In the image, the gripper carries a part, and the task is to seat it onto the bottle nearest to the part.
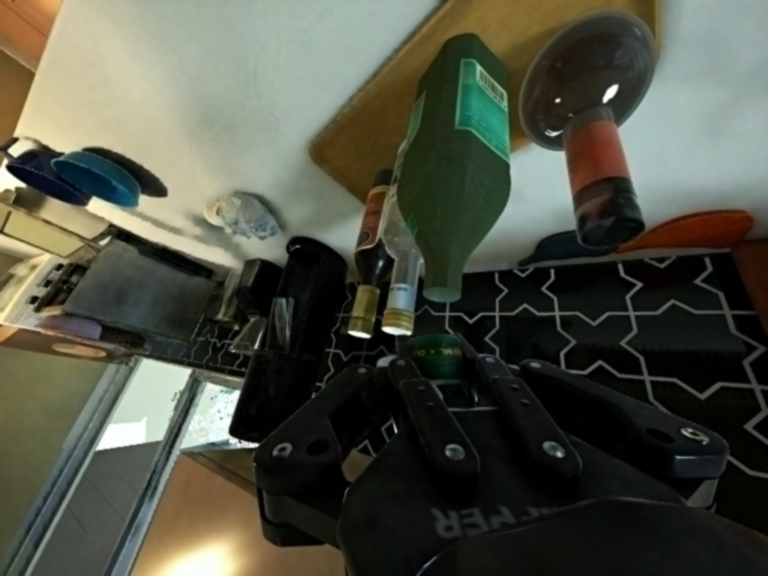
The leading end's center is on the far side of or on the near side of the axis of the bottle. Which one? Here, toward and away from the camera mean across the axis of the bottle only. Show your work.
Leading end at [432, 340], bottle at [441, 295]
Gap along the axis ≈ 33.7 mm
Pushed straight on, it lands at [437, 289]
Its miss has a component of 5.7 px to the near side
Scale that way ≈ 0.61 px/mm
Offset = 5.7 / 0.61 = 9.3 mm
So: Near side

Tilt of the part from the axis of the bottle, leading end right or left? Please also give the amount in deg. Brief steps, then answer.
Leading end at [432, 340]
20 mm back along its center line: [436, 376]
If it were straight, that would be at [429, 376]
The difference has a component of 7.2 px right
At about 1.84 px/mm, that's 7.2 / 1.84 = 3.9 mm
Its tail end leans asin(3.9 / 20) = 11° that way, so its leading end points left
So: 11 degrees left
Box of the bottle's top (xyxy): [422, 287, 461, 302]
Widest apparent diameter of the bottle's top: 39 px
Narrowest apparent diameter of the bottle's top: 15 px
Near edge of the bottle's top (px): [442, 287]
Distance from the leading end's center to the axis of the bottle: 9.8 mm
